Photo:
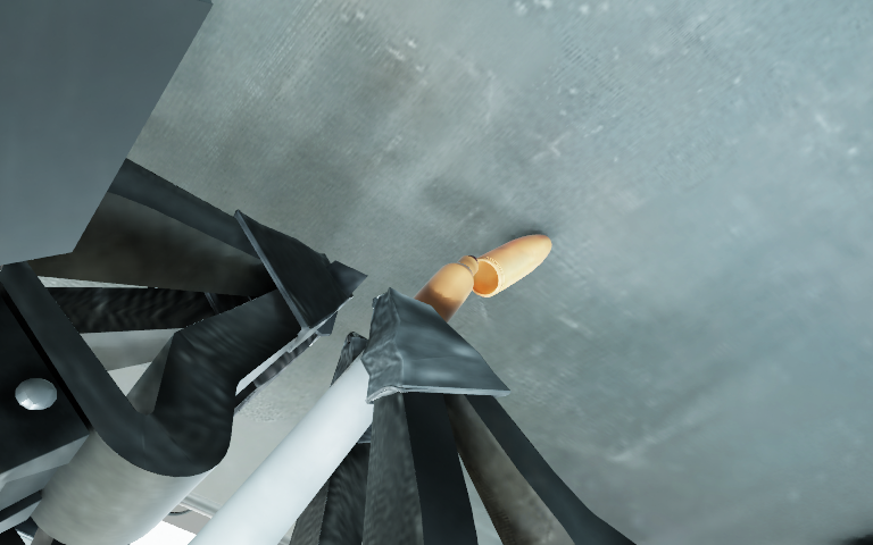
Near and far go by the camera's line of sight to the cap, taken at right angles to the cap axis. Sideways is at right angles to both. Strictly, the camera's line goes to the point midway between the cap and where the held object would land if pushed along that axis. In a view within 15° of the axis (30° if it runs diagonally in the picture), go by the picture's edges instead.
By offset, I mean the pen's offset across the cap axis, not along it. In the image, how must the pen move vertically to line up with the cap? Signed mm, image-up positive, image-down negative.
-6.8 mm
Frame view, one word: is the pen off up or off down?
up
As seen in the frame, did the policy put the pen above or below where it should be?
Above
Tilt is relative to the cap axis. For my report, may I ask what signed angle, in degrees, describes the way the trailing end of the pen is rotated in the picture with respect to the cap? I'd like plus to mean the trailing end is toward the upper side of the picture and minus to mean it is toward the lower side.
-14°
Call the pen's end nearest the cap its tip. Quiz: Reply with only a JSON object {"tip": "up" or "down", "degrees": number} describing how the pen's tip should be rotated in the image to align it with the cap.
{"tip": "down", "degrees": 14}
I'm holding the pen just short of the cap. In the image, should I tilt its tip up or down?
Down
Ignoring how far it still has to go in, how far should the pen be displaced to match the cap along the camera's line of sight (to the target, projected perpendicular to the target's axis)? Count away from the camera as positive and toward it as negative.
+5.7 mm
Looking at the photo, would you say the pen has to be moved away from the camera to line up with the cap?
Yes
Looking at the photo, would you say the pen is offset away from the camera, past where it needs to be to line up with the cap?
No
